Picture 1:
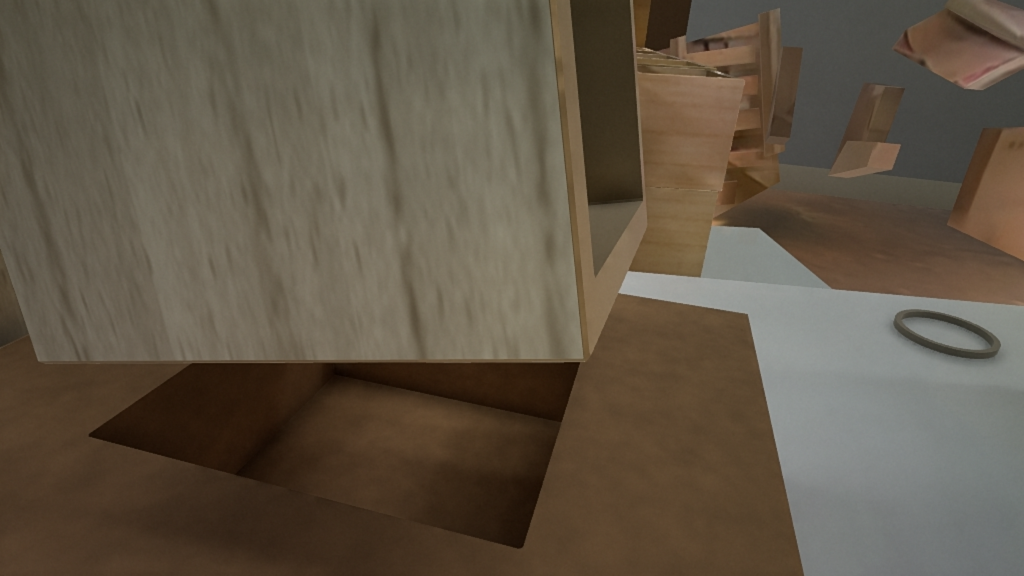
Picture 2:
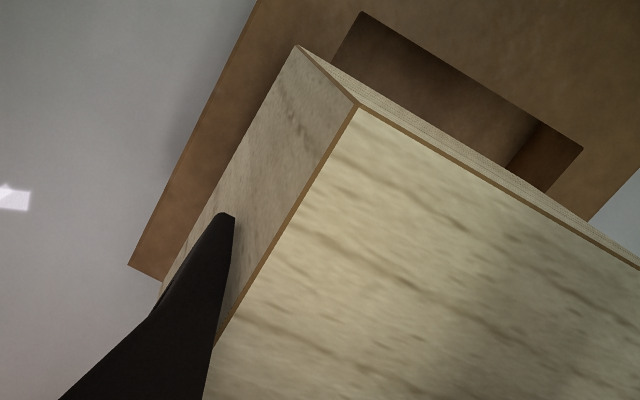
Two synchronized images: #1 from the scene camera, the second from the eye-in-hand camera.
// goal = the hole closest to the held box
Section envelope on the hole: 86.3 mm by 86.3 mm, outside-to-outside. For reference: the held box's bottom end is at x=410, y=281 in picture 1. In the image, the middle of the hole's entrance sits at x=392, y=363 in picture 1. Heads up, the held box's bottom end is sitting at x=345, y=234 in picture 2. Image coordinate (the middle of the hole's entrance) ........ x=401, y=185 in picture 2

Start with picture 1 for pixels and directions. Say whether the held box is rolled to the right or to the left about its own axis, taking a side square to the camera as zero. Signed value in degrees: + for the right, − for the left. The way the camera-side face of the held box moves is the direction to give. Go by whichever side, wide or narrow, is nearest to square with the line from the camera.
-28.2

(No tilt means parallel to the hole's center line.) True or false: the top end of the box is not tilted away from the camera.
False

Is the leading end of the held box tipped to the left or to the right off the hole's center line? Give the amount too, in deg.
8.1 deg right

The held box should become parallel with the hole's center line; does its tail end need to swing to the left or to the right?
right

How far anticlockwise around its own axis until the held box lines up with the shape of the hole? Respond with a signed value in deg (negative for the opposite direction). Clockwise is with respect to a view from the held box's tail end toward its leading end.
1.4

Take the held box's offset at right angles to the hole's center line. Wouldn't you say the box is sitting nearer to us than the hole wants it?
Yes

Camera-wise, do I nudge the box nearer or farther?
farther
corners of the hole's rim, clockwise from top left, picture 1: x=85, y=435, x=326, y=270, x=594, y=316, x=522, y=549
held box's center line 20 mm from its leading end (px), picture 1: x=393, y=176
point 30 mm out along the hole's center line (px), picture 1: x=388, y=247
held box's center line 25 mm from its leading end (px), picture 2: x=361, y=271
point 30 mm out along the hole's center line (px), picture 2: x=405, y=228
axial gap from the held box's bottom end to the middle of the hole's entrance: 30 mm
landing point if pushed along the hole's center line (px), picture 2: x=349, y=190
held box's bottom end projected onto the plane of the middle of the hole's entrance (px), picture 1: x=412, y=408
